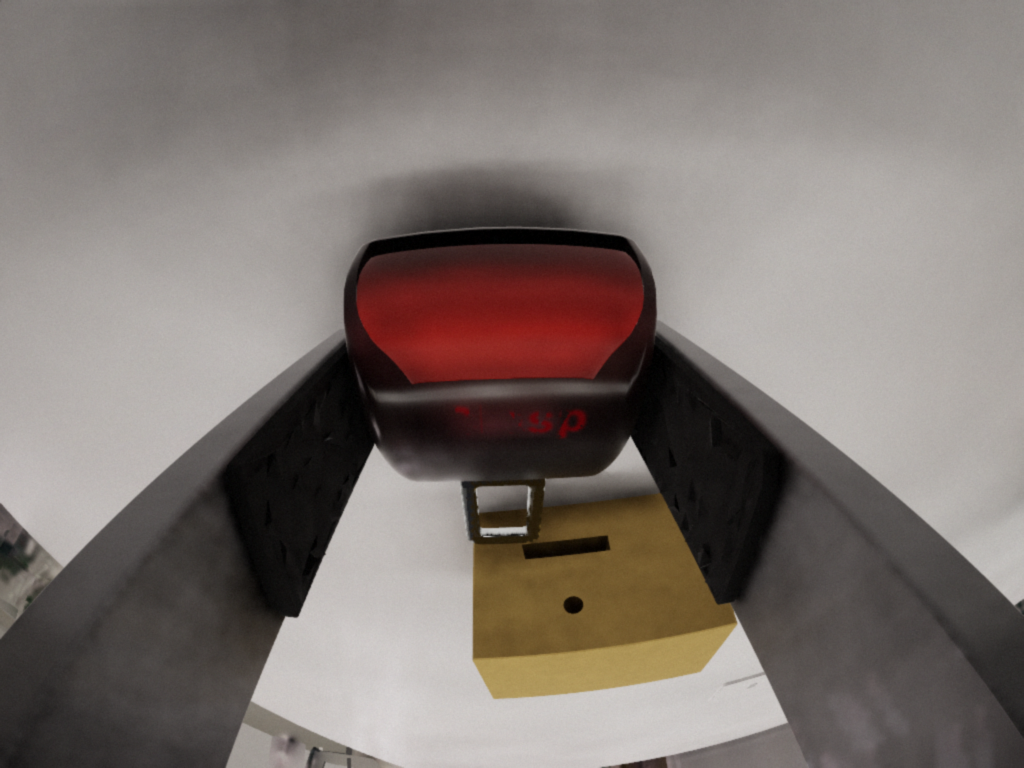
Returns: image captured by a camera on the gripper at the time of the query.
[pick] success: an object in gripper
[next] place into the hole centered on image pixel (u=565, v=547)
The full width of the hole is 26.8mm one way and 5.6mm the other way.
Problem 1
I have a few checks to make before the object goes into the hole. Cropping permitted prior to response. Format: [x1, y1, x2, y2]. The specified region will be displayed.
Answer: [340, 290, 680, 630]
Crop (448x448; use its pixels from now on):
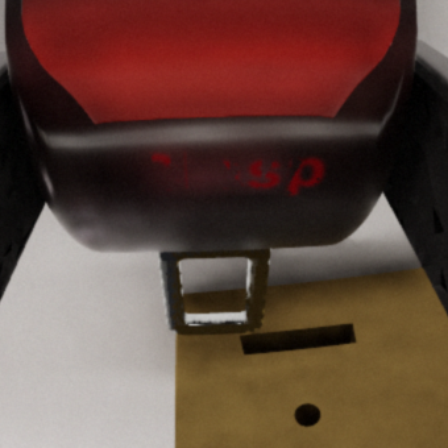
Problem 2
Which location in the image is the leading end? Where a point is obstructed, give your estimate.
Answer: (215, 329)
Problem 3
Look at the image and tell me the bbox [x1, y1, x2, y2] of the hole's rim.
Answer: [239, 323, 356, 353]
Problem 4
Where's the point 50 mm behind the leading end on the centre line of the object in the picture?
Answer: (212, 169)
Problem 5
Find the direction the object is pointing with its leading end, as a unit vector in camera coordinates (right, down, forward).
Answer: [-0.01, 0.75, 0.66]
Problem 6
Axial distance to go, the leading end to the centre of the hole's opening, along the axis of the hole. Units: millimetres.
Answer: 10.7 mm
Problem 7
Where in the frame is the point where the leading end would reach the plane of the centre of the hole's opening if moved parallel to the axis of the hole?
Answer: (220, 354)
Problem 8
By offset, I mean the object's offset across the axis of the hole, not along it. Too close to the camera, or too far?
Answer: Too close.
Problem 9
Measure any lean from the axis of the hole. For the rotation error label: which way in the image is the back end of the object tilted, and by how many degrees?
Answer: Right, 5.4°
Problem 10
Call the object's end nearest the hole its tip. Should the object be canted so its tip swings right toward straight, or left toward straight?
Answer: Right
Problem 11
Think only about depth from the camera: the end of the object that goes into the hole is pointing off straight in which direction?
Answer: Away from the camera
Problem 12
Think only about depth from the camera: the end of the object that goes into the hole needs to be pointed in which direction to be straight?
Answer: Toward the camera
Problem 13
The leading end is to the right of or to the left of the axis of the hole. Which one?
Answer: left
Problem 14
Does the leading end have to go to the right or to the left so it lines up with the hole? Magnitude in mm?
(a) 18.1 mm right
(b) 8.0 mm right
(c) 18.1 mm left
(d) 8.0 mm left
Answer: a
